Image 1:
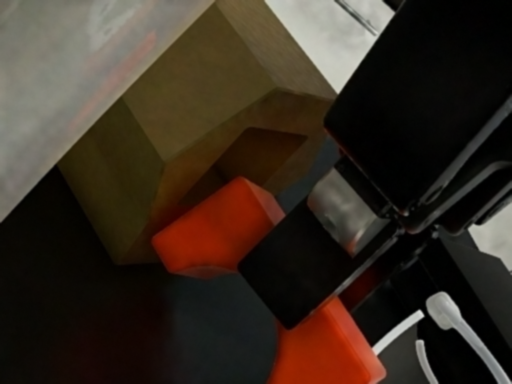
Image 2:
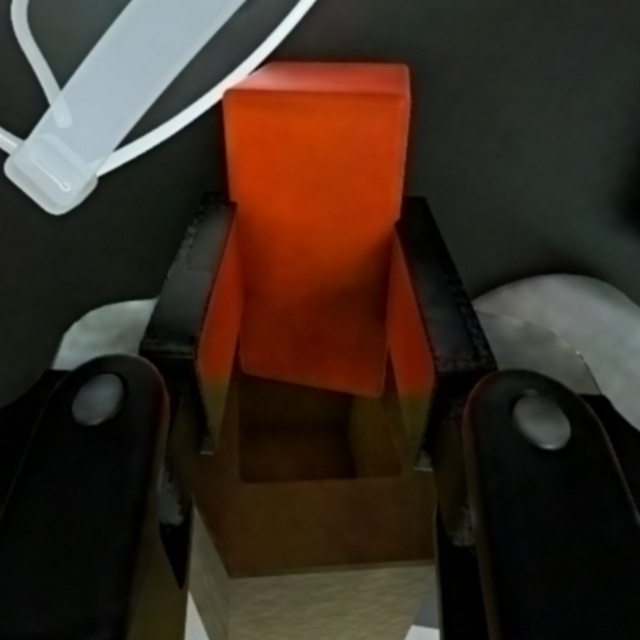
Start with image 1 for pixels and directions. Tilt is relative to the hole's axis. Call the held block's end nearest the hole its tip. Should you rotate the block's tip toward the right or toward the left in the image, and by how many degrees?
Toward the left, 2°

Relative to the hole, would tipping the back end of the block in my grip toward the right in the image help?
Yes

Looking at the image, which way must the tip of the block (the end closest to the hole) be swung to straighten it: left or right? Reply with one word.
left

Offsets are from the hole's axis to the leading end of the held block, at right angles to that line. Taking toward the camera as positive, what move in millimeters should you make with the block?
3.3 mm

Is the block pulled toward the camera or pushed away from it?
pushed

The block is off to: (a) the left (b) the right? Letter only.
a

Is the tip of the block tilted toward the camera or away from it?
toward

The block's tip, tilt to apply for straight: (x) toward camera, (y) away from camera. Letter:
y

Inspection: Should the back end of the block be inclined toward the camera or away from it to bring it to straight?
The back end should be inclined 6° toward the camera.
